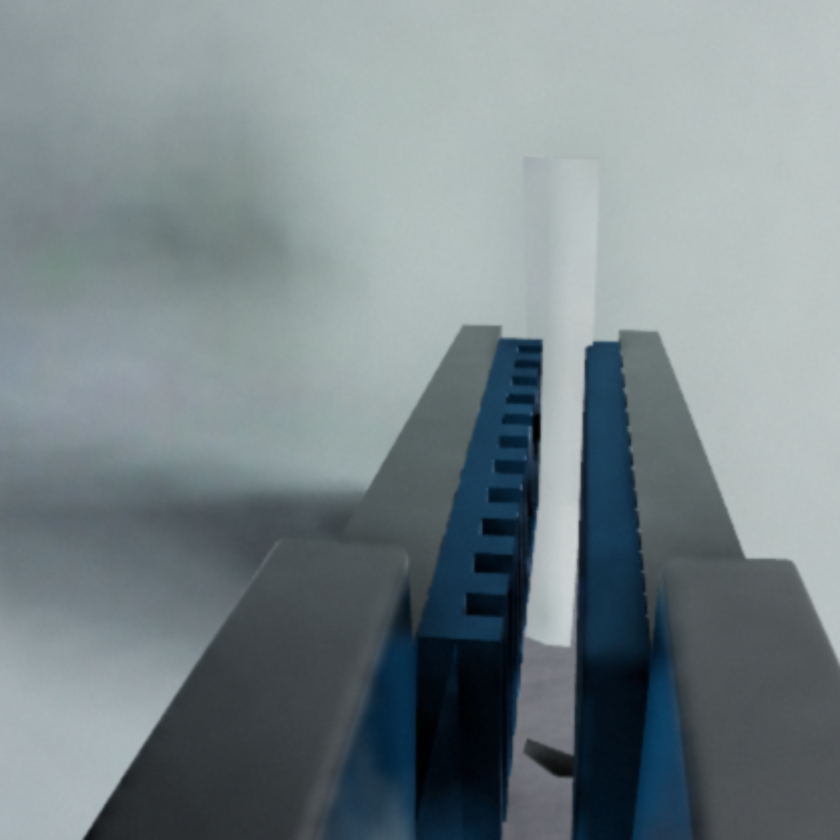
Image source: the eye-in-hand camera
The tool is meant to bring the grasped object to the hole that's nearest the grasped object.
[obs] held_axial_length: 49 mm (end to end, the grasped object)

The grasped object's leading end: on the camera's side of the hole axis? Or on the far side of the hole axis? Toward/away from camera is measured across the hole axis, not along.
Far side

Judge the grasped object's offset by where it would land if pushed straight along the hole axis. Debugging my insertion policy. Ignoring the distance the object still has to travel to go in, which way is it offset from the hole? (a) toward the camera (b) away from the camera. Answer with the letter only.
b

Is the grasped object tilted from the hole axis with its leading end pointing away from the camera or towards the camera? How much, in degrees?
Towards, 3.7°

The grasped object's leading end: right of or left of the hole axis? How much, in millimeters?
Left, 4.4 mm

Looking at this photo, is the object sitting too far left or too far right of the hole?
It's sitting too far left.

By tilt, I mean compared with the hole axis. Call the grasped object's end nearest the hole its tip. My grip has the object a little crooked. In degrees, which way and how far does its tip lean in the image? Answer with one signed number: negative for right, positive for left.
-9.5°

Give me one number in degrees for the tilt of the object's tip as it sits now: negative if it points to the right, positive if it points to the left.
-9.5°
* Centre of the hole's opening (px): (558,763)
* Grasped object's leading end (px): (547,640)
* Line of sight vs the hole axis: 43.3°
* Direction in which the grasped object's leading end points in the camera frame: [-0.02, 0.94, 0.33]
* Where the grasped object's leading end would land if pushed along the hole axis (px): (522,745)
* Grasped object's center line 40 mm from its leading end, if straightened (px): (629,273)
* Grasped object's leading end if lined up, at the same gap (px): (587,659)
